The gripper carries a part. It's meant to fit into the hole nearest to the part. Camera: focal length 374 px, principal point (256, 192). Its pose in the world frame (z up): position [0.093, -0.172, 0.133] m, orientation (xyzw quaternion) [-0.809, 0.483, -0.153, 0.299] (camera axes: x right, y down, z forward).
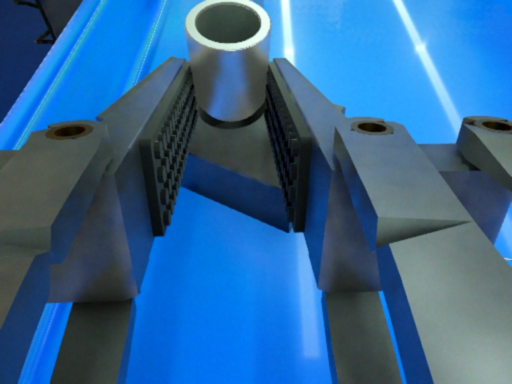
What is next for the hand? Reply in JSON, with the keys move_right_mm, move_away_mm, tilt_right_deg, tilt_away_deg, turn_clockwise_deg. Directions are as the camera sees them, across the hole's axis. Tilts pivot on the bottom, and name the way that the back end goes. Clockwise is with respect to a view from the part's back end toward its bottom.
{"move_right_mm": 0.0, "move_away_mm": 11.7, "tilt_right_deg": -3, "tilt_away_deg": 9, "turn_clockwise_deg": 0}
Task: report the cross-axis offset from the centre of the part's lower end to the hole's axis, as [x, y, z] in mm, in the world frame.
[9.5, 6.7, 0.0]
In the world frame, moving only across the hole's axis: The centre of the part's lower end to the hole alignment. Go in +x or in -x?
+x
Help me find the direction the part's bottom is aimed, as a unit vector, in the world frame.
[0.09, 0.13, -0.99]
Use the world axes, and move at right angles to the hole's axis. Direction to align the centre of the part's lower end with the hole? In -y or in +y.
+y
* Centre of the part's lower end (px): (230, 99)
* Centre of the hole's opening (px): (231, 106)
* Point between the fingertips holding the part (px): (230, 92)
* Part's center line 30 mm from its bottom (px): (228, 24)
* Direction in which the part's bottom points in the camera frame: [-0.03, 0.51, 0.86]
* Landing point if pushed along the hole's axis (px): (233, 125)
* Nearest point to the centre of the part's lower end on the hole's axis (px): (228, 80)
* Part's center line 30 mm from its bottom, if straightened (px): (221, 16)
